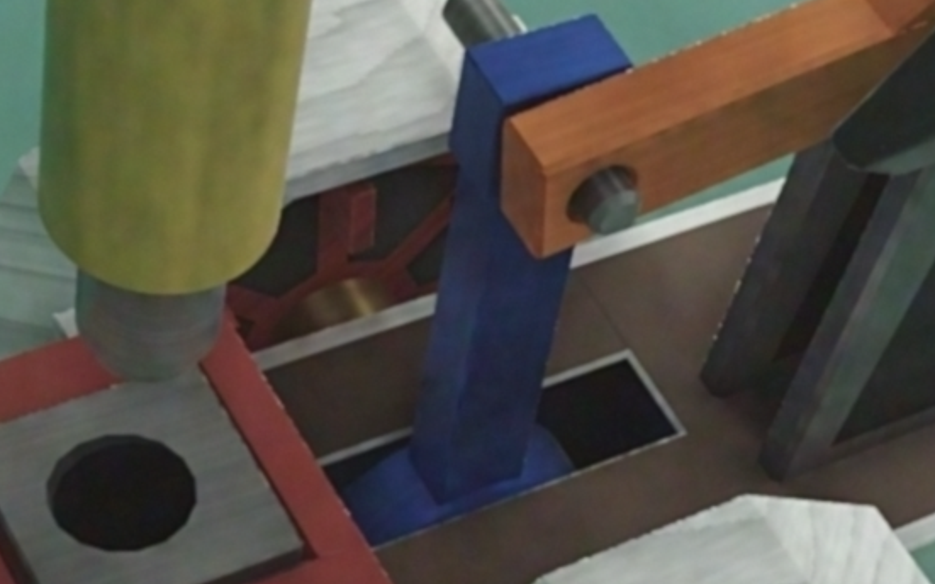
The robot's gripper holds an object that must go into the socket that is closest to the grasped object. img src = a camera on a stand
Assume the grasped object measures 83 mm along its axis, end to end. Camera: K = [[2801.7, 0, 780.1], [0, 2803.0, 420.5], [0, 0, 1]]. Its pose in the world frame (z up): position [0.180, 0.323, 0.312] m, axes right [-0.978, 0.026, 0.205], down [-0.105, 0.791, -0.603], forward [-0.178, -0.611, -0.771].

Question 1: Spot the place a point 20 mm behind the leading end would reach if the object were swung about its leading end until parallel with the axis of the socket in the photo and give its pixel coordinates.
[152, 200]
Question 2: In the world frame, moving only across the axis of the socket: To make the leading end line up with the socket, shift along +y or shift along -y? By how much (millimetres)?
8 mm +y
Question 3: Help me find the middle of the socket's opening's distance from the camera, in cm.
29.0 cm
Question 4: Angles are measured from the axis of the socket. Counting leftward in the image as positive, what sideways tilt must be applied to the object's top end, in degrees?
2°
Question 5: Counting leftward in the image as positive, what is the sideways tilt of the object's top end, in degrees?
-2°
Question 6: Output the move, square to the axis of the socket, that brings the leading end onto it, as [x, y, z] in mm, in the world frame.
[1.0, 8.5, 0.0]
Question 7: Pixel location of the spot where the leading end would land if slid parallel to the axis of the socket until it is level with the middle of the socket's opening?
[141, 426]
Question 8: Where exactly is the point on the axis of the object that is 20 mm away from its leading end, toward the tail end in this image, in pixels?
[159, 208]
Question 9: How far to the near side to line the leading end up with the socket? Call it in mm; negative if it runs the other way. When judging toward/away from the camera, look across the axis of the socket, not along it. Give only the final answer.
8
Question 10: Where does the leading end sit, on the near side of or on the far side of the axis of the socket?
Far side
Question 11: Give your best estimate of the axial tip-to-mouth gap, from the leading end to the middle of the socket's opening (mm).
15
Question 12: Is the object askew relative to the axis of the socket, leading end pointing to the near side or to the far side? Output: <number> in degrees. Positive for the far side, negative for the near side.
2
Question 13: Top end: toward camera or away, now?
toward
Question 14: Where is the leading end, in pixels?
[146, 335]
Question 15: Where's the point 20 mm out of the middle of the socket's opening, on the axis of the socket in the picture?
[127, 369]
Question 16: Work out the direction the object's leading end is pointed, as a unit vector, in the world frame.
[0.03, -0.04, -1.00]
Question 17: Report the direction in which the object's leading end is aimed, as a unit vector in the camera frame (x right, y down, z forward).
[-0.24, 0.57, 0.79]
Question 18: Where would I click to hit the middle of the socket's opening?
[122, 492]
